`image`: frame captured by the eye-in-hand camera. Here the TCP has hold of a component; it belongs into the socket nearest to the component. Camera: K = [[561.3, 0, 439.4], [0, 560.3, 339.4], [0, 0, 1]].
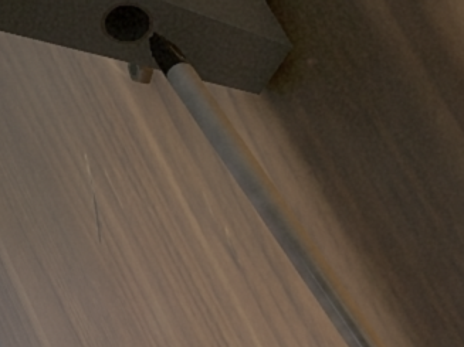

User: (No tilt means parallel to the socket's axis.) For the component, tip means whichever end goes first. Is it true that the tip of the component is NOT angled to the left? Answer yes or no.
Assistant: no

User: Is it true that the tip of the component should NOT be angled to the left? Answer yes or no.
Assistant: yes

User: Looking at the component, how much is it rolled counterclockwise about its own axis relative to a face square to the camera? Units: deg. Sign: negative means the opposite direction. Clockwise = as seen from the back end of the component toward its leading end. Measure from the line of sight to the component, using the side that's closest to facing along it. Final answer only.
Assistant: 24
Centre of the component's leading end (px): (155, 37)
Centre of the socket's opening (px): (127, 24)
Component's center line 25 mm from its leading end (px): (214, 123)
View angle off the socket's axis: 45 deg
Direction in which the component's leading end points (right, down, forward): [-0.57, -0.81, 0.14]
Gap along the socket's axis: 6 mm
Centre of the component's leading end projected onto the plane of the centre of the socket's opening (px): (143, 17)
